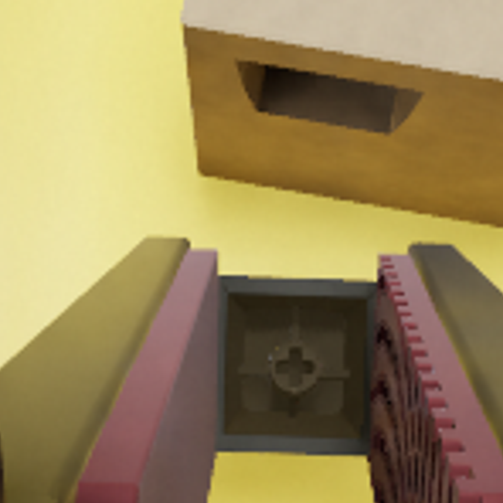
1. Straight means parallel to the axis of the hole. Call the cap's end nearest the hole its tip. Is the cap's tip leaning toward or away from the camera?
It's leaning toward the camera.

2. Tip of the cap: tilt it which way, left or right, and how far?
8° to the right

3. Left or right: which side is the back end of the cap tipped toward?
Right
